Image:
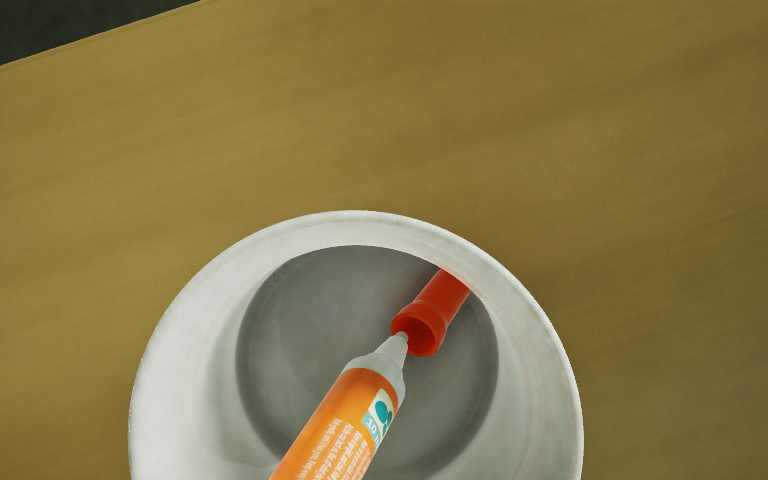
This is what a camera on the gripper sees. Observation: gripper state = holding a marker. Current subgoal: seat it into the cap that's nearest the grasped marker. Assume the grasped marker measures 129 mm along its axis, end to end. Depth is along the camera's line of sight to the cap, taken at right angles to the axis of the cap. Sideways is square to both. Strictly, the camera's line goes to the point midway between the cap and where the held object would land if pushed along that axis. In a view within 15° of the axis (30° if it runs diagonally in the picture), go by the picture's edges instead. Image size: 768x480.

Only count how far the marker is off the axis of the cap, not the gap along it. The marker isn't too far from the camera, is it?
No, it isn't.

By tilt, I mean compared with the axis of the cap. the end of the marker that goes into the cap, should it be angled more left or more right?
right

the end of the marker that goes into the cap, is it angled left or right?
left

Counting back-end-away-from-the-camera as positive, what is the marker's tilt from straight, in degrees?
-12 degrees

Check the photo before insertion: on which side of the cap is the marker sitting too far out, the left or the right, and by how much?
The left, 2.6 mm

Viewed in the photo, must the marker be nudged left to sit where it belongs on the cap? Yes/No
No
